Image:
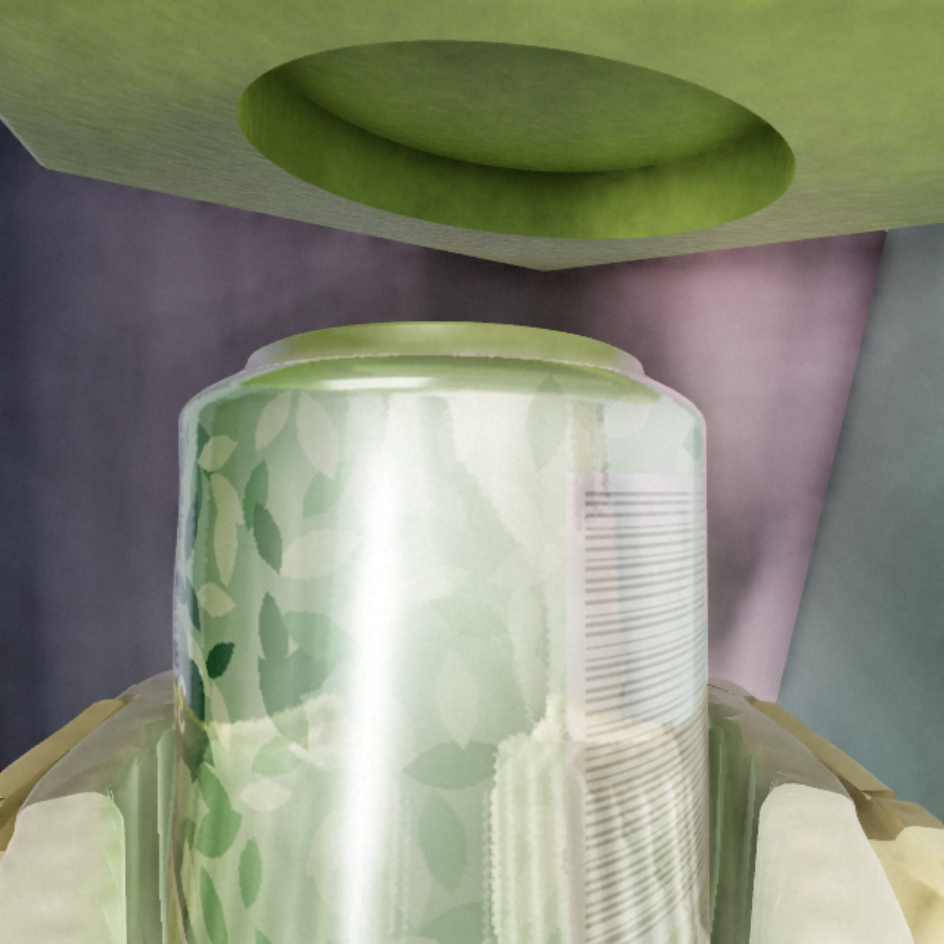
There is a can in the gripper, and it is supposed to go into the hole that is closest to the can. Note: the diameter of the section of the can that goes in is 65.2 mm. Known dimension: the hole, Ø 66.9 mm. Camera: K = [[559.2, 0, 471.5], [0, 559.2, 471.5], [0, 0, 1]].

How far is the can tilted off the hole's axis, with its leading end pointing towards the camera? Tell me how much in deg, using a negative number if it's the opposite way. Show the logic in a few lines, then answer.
If it were straight, the can would be seen about 93° from end-on
It's seen about 78° from end-on
Its back end leans 93 - 78 = 15° nearer to the camera, so its leading end points further from the camera
Answer: -15
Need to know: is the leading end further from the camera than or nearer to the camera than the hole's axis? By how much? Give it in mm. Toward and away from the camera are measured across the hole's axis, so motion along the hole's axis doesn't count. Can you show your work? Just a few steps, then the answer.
Leading end at (447, 374), hole at (510, 181)
Gap along the axis ≈ 26.0 mm
Pushed straight in, it lands at (468, 168)
Its miss has a component of 7.0 px nearer to the camera
Scale that way ≈ 2.37 px/mm
Offset = 7.0 / 2.37 = 3.0 mm
Answer: 3.0 mm nearer
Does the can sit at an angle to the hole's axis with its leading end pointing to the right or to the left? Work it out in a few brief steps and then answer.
Leading end at (447, 374)
50 mm back along its center line: (445, 744)
If it were straight, that would be at (414, 697)
The difference has a component of 35.4 px to the right
At about 6.89 px/mm, that's 35.4 / 6.89 = 5.1 mm
Its back end leans asin(5.1 / 50) = 6° that way, so its leading end points to the left
Answer: left
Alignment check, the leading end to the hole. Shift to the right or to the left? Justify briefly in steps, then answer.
Leading end at (447, 374), hole at (510, 181)
Gap along the axis ≈ 26.0 mm
Pushed straight in, it lands at (468, 168)
Its miss has a component of 42.5 px to the left
Scale that way ≈ 7.69 px/mm
Offset = 42.5 / 7.69 = 5.5 mm
Answer: right
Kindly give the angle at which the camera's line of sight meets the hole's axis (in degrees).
74
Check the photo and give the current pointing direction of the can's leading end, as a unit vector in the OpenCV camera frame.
[0.01, -1.00, 0.03]
